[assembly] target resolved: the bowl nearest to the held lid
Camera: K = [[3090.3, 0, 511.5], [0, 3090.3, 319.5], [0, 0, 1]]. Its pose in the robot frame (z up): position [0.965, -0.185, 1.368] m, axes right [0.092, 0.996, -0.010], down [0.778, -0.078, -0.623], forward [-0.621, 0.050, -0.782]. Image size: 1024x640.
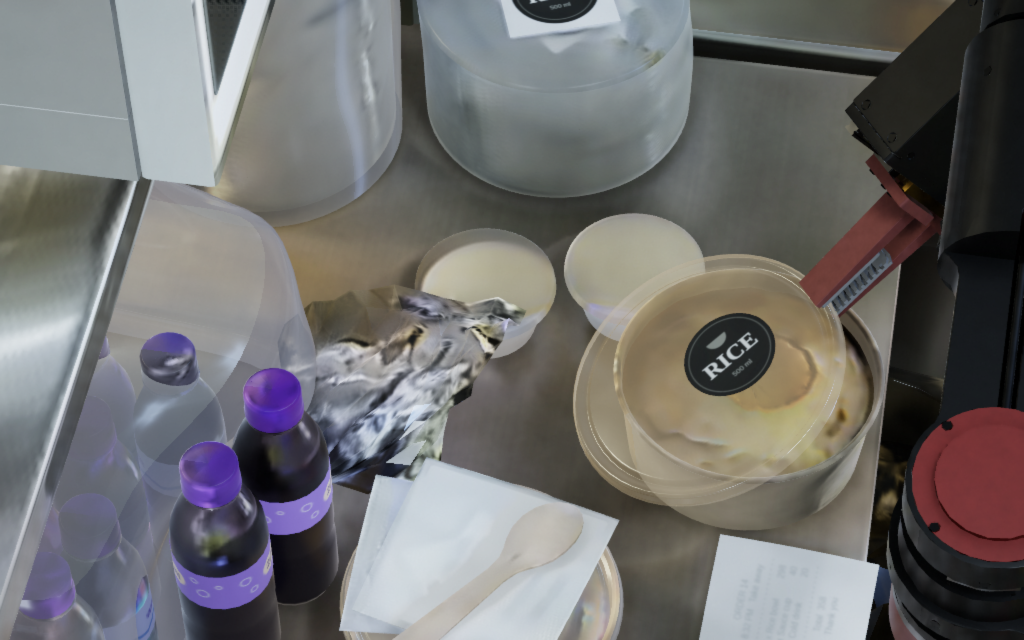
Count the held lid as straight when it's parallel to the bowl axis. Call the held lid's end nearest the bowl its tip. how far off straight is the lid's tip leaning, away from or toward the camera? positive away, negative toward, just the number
+6°
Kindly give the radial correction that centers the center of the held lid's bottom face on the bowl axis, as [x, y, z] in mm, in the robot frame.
[-33.9, 28.2, 0.0]
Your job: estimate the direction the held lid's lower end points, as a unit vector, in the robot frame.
[-0.03, 0.39, -0.92]
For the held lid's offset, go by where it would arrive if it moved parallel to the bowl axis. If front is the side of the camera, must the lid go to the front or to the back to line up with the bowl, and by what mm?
To the back, 38.7 mm.
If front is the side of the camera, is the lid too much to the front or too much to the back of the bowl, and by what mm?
Too much to the front, 38.7 mm.
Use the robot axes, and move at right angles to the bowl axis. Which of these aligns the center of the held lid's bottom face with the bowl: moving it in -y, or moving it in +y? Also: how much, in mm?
+y, 28.2 mm
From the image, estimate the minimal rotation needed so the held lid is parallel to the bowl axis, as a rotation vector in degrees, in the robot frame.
[-23, -2, 0]
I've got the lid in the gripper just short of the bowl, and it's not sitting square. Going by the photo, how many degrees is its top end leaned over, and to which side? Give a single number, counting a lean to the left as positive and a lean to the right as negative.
22°
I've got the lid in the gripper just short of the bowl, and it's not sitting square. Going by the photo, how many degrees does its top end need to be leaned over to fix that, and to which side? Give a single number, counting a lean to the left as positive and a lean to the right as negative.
-22°
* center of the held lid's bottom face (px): [708, 379]
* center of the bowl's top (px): [749, 371]
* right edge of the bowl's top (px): [884, 381]
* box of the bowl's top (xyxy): [614, 268, 884, 480]
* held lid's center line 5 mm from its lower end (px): [704, 374]
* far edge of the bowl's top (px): [756, 267]
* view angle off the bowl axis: 38 degrees
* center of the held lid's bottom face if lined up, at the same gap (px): [752, 323]
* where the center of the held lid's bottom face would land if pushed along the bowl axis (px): [704, 426]
